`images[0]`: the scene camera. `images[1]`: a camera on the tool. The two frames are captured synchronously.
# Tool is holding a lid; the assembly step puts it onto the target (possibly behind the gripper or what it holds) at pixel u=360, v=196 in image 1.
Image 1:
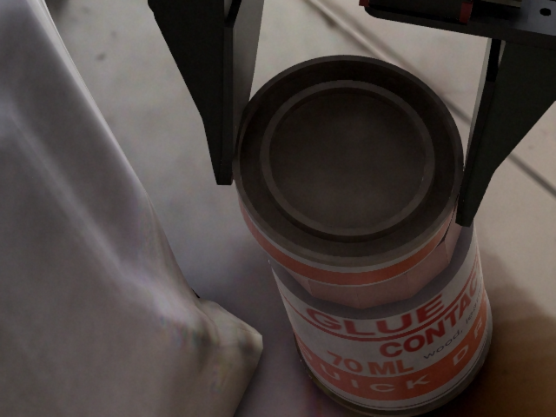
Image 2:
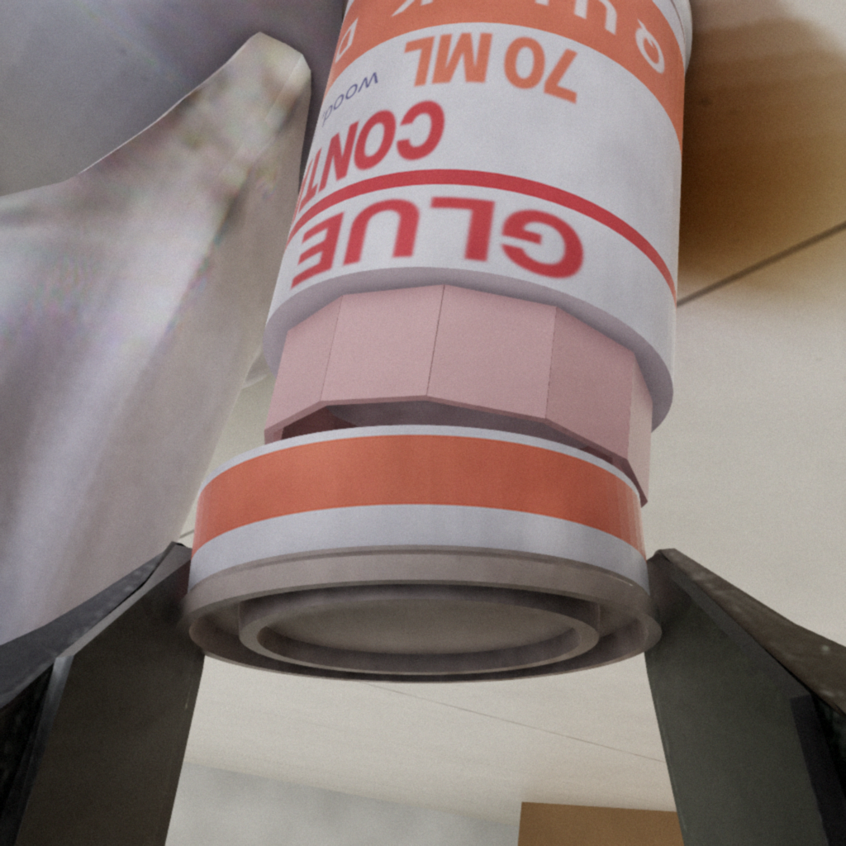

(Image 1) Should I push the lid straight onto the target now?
No. Swing the lid's tail end 8° left and 3° farther from the camera, pivoting on its leading end. Move the lid 0.37 cm right and 0.16 cm closer to the camera. Then push it straight on.
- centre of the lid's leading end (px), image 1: [346, 186]
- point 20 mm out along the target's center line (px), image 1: [353, 165]
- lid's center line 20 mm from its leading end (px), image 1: [347, 156]
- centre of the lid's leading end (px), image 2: [420, 515]
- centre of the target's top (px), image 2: [450, 485]
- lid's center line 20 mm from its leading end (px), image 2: [419, 643]
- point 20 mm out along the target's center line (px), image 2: [432, 607]
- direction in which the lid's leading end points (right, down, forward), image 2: [0.00, -0.91, 0.42]
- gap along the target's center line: 0.57 cm
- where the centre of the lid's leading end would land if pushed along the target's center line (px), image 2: [425, 481]
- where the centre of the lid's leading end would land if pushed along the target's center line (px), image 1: [348, 194]
